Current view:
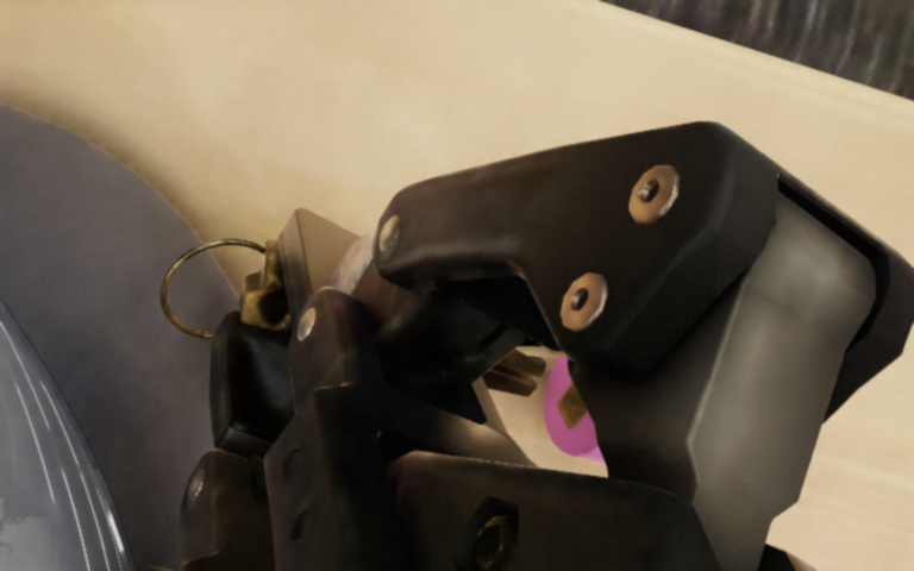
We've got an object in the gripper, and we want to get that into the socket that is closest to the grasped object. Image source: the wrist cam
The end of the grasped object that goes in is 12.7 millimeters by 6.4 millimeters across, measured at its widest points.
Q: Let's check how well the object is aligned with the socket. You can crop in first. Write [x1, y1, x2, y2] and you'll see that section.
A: [480, 300, 680, 500]
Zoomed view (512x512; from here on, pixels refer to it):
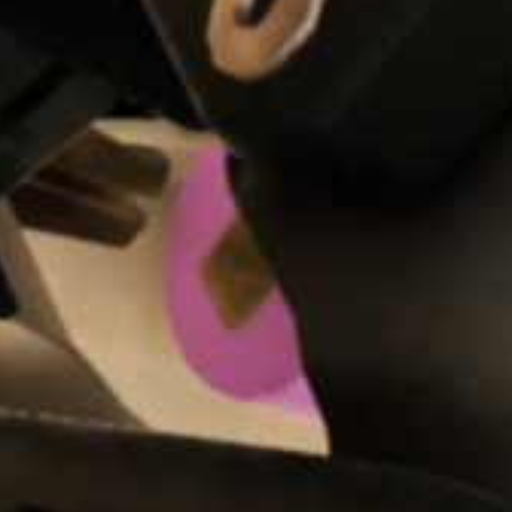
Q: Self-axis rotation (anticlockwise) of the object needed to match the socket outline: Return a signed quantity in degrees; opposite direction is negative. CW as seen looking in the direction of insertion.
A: 2.2
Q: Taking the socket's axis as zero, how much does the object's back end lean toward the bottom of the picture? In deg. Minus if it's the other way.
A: -0.1
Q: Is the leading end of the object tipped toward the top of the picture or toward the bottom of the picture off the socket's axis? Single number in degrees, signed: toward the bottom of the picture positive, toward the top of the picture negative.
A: 0.1
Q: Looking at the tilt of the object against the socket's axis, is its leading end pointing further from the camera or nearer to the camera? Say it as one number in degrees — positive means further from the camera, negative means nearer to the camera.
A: -0.6
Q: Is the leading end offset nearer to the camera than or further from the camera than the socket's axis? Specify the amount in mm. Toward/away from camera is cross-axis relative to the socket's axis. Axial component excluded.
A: 5.8 mm further
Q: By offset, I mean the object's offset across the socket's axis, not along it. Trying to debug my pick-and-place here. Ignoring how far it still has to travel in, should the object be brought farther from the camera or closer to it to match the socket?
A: Closer
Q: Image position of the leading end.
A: (147, 192)
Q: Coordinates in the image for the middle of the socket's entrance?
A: (269, 230)
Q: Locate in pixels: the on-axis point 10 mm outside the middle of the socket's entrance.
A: (175, 199)
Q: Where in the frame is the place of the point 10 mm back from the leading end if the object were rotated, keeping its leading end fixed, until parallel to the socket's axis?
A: (50, 161)
